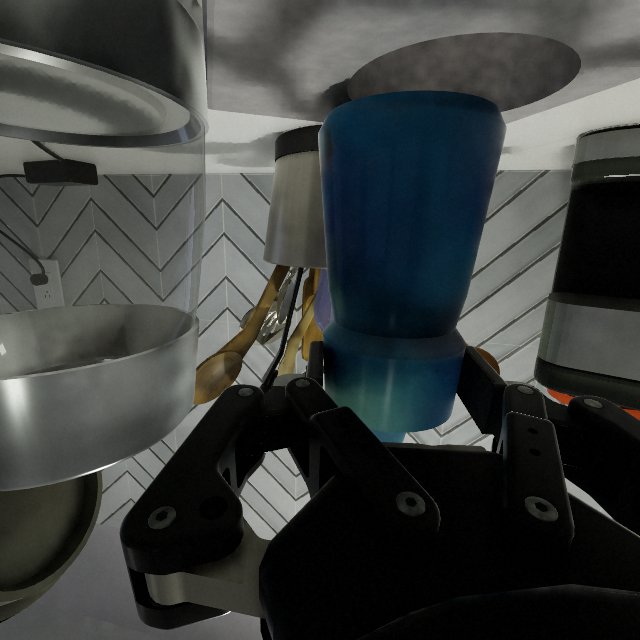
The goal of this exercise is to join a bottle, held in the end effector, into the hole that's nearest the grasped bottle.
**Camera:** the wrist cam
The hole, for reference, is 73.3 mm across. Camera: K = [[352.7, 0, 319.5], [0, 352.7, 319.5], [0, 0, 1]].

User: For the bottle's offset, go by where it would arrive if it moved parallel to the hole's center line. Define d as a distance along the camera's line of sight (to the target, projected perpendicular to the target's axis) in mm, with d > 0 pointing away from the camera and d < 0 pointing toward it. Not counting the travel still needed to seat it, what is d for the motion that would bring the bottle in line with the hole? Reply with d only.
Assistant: -15.0

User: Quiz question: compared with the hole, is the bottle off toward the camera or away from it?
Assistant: Away from it

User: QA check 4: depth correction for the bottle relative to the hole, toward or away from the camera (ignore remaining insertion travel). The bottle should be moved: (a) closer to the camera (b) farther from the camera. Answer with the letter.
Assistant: a

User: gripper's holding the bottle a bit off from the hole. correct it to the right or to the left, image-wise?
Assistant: to the right
